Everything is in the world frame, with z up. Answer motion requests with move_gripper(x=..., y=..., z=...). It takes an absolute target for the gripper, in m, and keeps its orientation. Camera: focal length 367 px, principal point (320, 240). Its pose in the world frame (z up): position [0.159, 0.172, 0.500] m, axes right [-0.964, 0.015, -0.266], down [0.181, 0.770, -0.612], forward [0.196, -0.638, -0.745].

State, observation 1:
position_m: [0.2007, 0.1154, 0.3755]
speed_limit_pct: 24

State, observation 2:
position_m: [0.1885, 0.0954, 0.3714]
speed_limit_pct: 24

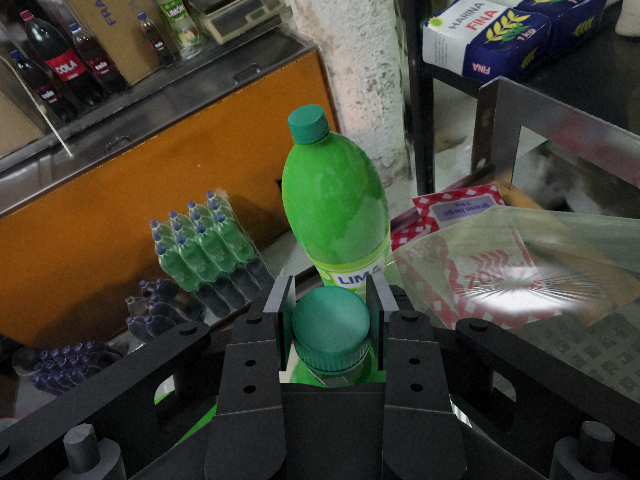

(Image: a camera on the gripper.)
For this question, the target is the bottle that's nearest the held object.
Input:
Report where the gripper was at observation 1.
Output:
[0.2007, 0.1154, 0.3755]
